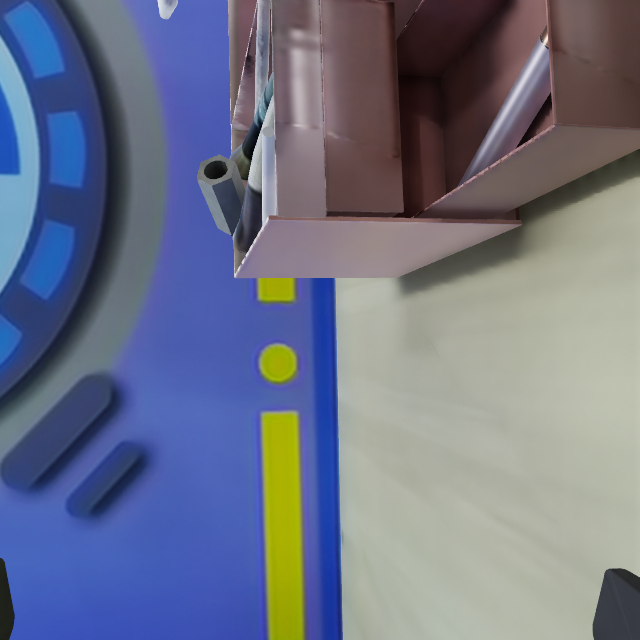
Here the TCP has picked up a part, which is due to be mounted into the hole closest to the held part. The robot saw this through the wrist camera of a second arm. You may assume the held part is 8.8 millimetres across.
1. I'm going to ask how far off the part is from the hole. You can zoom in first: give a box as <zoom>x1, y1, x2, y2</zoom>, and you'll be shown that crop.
<zoom>60, 0, 330, 270</zoom>
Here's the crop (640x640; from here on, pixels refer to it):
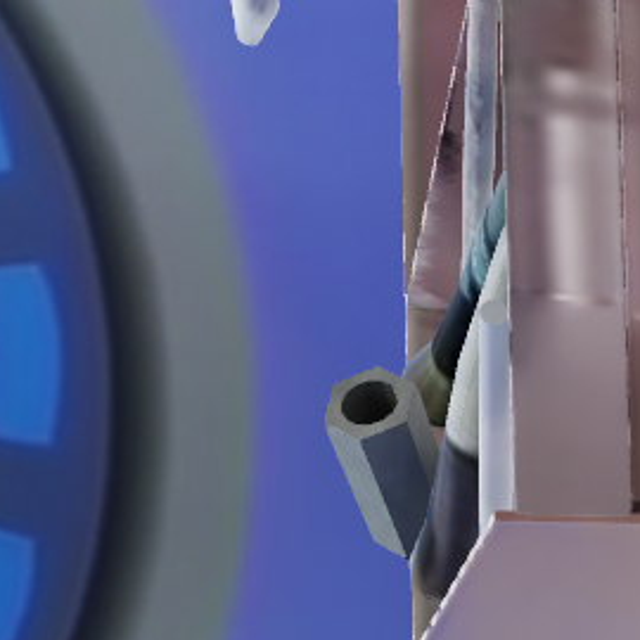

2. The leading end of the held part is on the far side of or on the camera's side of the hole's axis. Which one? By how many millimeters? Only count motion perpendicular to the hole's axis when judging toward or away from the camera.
1.7 mm to the far side

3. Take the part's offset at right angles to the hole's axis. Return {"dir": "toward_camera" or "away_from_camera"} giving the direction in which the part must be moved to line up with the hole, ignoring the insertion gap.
{"dir": "toward_camera"}

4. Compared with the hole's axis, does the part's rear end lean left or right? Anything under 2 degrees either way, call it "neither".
right

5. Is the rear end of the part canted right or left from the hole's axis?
right

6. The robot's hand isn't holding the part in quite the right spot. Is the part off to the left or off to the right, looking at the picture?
It's off to the right.
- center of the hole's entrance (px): [369, 402]
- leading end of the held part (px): [247, 39]
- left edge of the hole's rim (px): [341, 412]
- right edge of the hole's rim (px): [397, 392]
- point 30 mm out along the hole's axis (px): [333, 309]
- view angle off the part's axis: 60 degrees
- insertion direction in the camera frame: [0.12, 0.49, 0.86]
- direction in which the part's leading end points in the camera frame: [-0.34, 0.56, 0.75]
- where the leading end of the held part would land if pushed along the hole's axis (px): [379, 393]
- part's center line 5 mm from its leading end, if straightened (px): [238, 15]
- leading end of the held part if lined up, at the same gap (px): [234, 49]
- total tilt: 28 degrees
